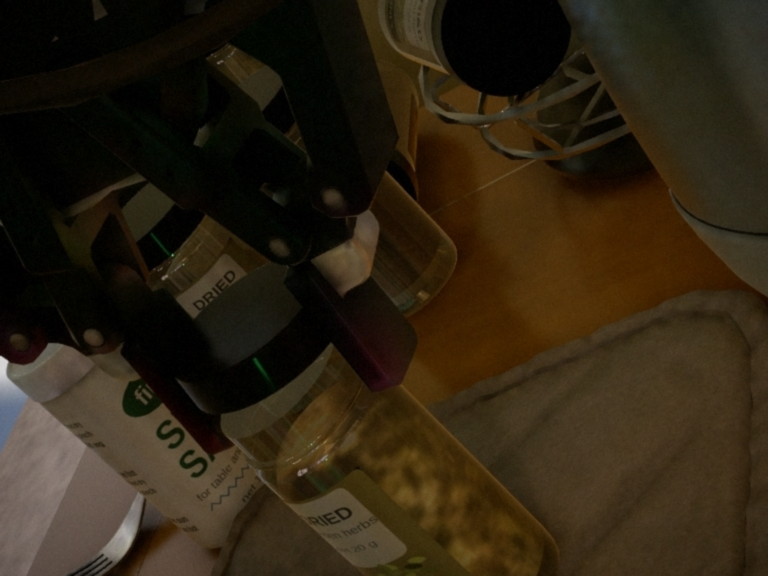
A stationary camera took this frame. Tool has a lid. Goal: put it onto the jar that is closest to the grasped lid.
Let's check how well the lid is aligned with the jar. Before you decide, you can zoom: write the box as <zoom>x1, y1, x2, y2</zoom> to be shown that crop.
<zoom>170, 240, 470, 540</zoom>
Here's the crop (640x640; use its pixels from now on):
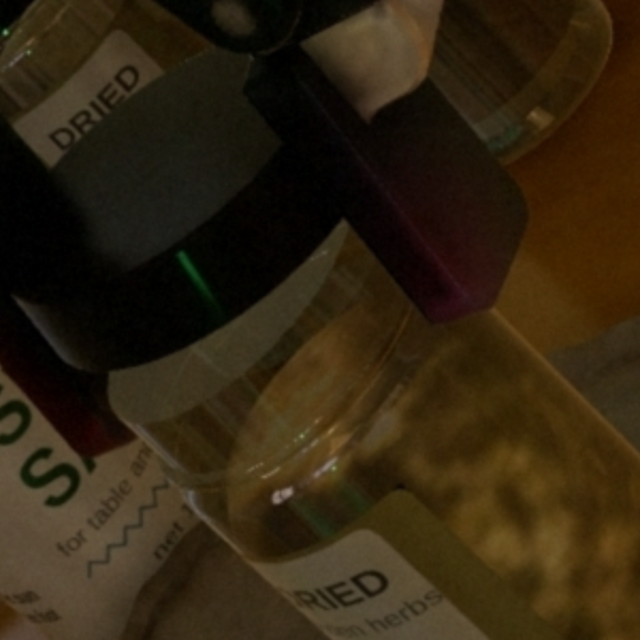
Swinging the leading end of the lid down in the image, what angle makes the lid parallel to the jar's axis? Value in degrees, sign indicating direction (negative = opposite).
-7
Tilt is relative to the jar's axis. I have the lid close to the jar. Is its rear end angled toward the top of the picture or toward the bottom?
Top
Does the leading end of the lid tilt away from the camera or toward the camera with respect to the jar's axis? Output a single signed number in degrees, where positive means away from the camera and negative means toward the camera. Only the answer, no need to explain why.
1
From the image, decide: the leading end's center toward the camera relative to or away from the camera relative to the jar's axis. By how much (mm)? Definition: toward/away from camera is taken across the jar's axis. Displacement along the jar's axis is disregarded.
1.9 mm away
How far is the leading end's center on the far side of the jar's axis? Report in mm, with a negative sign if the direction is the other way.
1.9
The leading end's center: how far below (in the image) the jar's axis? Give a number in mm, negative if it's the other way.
-4.1
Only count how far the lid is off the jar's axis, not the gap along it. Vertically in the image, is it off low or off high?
High
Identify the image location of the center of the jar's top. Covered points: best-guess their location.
[227, 295]
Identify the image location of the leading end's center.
[215, 232]
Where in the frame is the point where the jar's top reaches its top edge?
[340, 177]
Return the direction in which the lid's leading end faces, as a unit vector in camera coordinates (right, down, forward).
[0.54, 0.73, 0.42]
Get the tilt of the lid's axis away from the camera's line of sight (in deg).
66
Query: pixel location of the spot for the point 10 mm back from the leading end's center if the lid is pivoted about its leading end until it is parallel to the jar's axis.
[154, 173]
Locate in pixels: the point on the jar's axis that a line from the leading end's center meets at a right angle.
[194, 264]
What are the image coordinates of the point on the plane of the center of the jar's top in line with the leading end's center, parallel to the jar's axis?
[248, 264]
